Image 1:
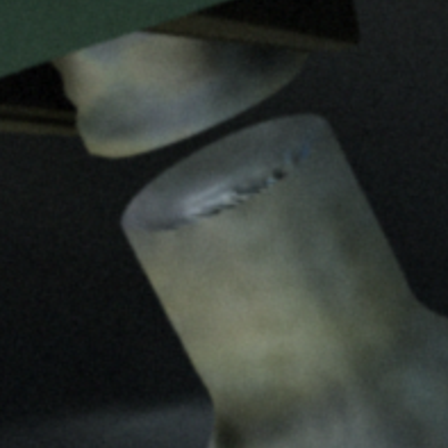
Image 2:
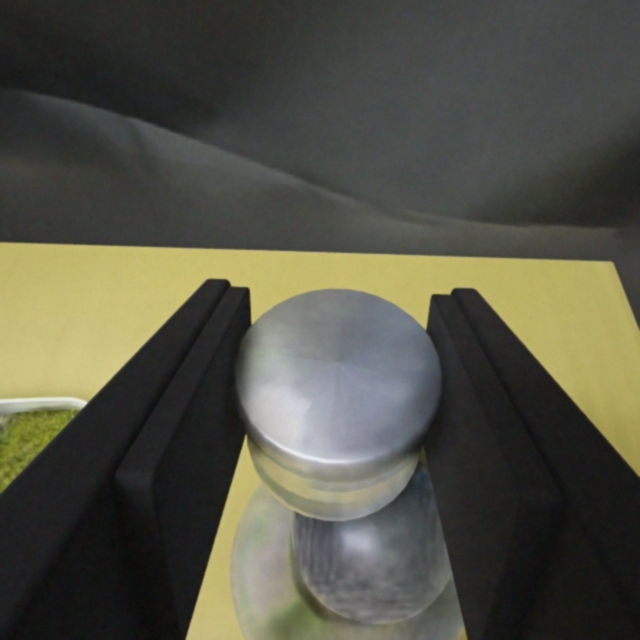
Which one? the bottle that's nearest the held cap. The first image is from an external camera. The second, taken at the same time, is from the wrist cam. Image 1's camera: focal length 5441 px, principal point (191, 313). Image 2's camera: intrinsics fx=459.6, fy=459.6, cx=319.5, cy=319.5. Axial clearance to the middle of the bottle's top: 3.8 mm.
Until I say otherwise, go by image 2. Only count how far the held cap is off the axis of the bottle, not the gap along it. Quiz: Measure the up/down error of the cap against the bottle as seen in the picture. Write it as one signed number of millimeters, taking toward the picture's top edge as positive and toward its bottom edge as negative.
+14 mm

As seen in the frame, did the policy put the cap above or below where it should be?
Above

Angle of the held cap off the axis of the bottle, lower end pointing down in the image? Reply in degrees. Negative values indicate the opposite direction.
7

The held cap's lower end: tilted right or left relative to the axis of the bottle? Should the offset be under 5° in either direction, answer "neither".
neither
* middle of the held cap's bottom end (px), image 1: (201, 109)
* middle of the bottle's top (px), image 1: (224, 174)
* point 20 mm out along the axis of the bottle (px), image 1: (149, 28)
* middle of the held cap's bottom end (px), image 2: (333, 434)
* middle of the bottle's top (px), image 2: (374, 524)
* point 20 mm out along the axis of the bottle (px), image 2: (392, 500)
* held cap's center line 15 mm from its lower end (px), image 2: (336, 389)
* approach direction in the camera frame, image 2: [-0.01, 0.53, 0.85]
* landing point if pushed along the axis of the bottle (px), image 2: (332, 441)
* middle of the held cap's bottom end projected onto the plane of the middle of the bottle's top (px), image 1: (215, 136)

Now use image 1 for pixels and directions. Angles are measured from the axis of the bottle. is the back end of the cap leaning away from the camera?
yes
